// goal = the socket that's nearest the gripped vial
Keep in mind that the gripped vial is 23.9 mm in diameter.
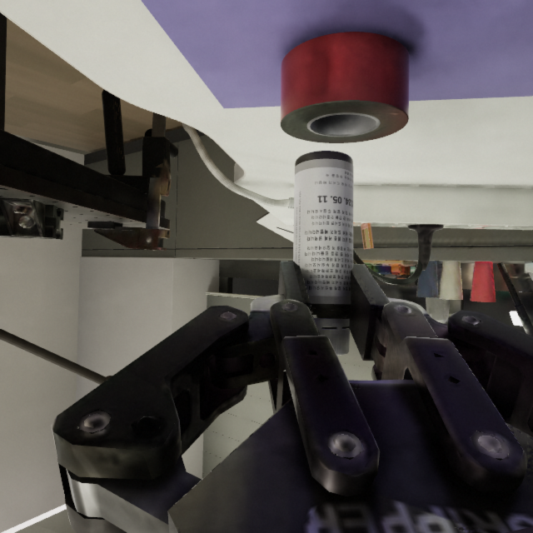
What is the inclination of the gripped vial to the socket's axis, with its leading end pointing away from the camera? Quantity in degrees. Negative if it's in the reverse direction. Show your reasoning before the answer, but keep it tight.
If it were straight, the gripped vial would be seen about 76° from end-on
It's seen about 71° from end-on
Its tail end leans 76 - 71 = 5° closer to the camera, so its leading end points farther from the camera
Final answer: 5
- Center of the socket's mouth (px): [343, 125]
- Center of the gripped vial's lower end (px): [323, 159]
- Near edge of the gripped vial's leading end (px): [323, 149]
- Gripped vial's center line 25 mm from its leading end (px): [323, 219]
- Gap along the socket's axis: 14.6 mm
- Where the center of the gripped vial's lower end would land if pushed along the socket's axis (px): [324, 123]
